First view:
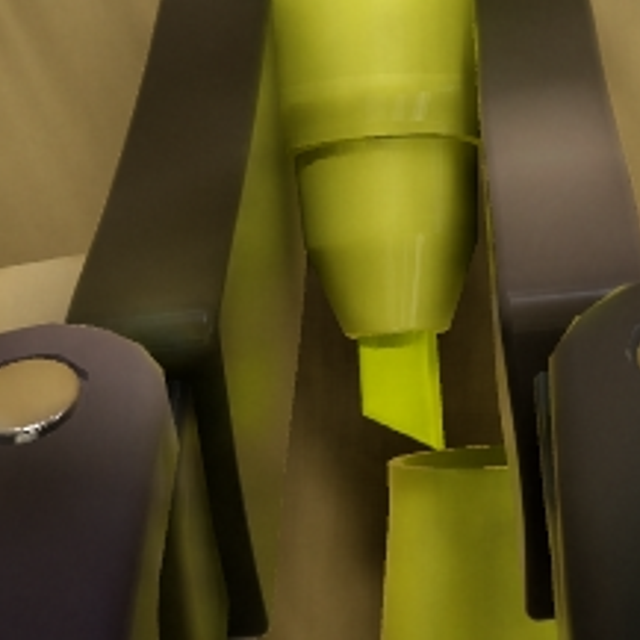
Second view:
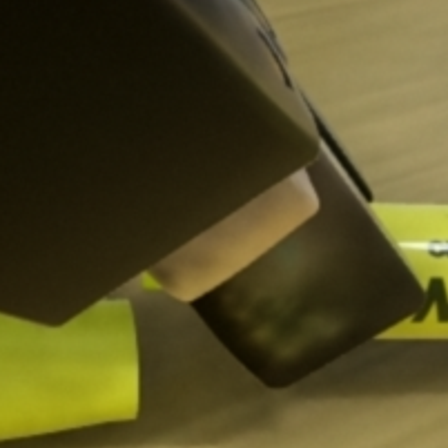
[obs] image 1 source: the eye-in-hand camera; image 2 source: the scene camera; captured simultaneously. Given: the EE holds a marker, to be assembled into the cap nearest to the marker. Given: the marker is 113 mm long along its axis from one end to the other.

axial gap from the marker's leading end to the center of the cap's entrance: 1.7 mm
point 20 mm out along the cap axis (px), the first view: (474, 173)
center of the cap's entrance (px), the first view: (492, 456)
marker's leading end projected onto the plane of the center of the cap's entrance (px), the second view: (128, 273)
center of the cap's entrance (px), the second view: (130, 359)
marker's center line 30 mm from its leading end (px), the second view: (376, 274)
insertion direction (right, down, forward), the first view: [0.06, 0.99, -0.13]
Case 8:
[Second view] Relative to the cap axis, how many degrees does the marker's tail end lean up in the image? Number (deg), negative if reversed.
-3.1
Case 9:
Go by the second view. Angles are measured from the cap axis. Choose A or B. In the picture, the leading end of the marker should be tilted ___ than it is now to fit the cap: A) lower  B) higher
A
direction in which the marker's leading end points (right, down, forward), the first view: [0.06, 0.98, -0.20]
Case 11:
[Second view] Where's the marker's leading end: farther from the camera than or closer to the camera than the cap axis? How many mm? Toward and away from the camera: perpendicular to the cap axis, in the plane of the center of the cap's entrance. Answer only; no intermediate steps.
closer, 2.6 mm
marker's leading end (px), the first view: (418, 450)
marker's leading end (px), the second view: (142, 272)
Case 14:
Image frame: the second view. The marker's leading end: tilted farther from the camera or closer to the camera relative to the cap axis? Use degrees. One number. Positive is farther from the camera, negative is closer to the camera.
-3.3
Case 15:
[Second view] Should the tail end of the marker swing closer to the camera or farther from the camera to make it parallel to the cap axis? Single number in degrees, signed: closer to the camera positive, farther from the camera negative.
3.3
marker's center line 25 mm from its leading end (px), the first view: (395, 73)
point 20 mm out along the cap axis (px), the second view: (288, 350)
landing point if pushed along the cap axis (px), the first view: (420, 476)
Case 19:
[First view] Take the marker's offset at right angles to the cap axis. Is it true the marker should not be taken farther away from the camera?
No
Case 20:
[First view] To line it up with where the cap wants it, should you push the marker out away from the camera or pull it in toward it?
Push out
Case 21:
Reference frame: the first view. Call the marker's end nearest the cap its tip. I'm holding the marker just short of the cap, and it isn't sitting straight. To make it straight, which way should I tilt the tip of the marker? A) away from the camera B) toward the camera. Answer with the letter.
A
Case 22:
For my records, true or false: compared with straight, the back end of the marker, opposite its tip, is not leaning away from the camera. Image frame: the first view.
False
